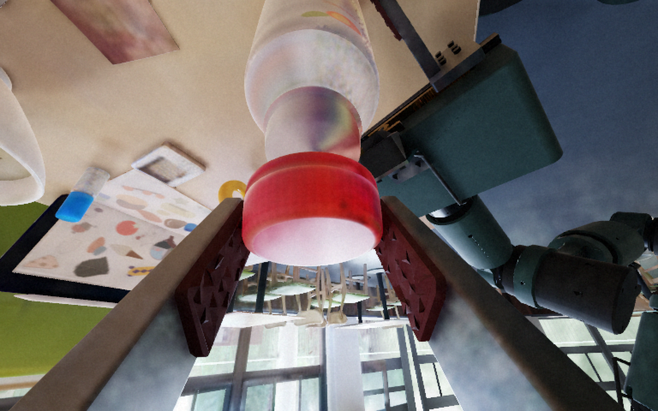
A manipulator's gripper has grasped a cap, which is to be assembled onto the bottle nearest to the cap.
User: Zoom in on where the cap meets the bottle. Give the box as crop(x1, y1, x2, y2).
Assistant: crop(180, 80, 450, 350)
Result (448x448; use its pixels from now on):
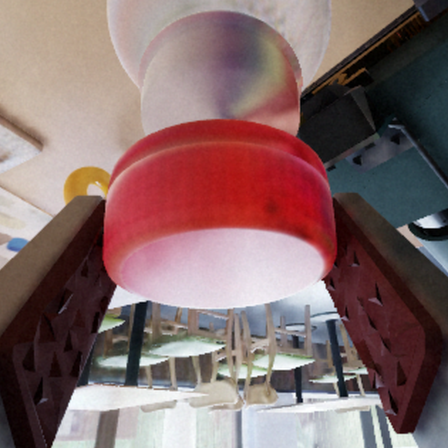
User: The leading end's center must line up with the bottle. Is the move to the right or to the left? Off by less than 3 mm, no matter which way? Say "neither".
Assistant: neither
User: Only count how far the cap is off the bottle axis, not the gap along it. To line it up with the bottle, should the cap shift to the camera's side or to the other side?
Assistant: the other side
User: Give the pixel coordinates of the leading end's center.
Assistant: (221,194)
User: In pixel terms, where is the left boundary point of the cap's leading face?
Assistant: (113,196)
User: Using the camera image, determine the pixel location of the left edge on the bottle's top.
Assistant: (141,127)
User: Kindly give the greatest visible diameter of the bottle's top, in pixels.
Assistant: 161
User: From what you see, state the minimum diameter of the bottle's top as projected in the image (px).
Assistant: 117
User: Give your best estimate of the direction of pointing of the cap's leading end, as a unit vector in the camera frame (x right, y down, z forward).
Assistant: [-0.06, -0.84, 0.53]
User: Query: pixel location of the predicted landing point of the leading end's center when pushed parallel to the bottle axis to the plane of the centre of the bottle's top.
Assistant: (221,123)
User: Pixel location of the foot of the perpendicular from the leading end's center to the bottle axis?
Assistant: (221,199)
